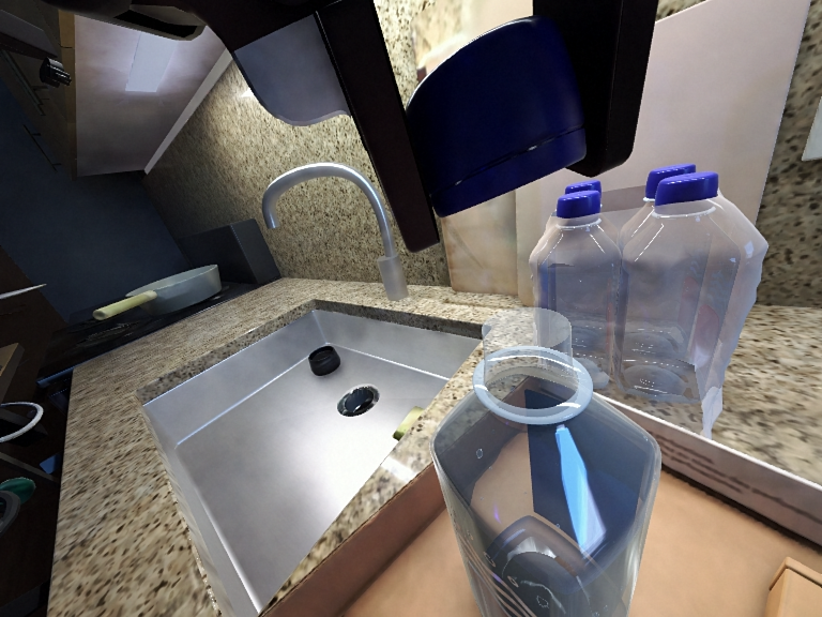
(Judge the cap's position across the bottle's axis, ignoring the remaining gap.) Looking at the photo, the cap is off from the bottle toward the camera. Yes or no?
Yes
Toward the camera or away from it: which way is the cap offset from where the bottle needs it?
Toward
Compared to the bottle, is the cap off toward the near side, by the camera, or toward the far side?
Toward the near side, 4.2 mm.
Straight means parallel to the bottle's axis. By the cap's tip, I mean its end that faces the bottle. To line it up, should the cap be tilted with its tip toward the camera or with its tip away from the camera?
Tilt it 4° with its tip away from the camera.
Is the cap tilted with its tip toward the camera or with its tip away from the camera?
It's tilted 4° with its tip toward the camera.
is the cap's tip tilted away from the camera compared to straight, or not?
no
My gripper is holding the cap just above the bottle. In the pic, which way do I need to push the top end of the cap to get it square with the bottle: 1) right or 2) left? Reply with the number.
1
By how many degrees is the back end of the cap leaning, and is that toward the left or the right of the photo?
11°, toward the left.
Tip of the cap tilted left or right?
Right
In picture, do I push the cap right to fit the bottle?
Yes
